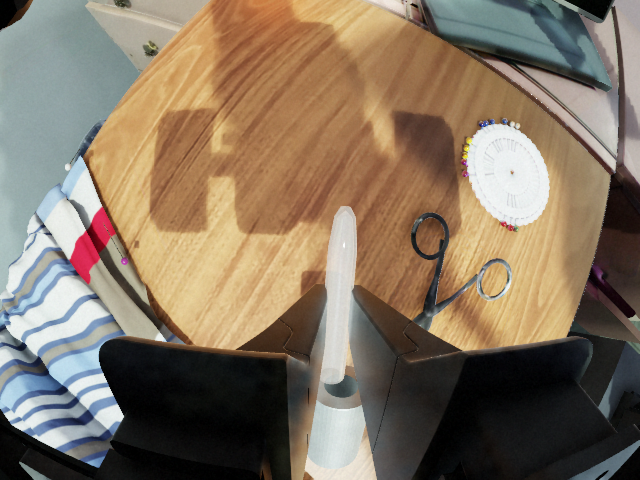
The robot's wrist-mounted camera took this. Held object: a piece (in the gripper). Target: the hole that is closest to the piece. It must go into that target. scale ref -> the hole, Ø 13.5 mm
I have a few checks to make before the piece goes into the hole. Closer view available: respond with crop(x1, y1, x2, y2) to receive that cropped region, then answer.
crop(280, 300, 430, 450)
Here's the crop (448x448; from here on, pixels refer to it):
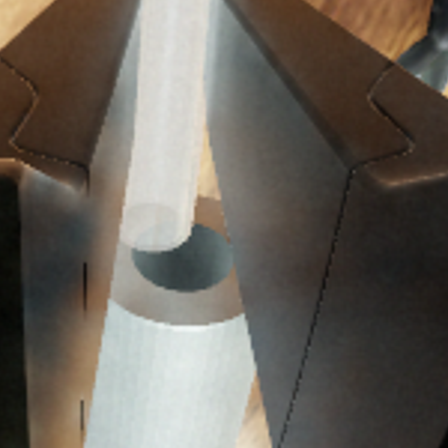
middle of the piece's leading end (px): (152, 224)
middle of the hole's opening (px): (182, 255)
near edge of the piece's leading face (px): (148, 251)
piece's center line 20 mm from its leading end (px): (163, 108)
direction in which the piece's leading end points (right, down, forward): [-0.05, 0.94, 0.34]
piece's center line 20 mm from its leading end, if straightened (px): (164, 108)
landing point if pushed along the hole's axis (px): (150, 236)
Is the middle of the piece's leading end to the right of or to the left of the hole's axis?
left
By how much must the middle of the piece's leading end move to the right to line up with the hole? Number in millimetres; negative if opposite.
4.6
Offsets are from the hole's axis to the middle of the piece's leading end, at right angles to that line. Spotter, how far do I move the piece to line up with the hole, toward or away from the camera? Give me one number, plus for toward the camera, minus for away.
+3.0 mm
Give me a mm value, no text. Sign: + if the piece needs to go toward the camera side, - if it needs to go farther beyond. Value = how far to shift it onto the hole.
3.0
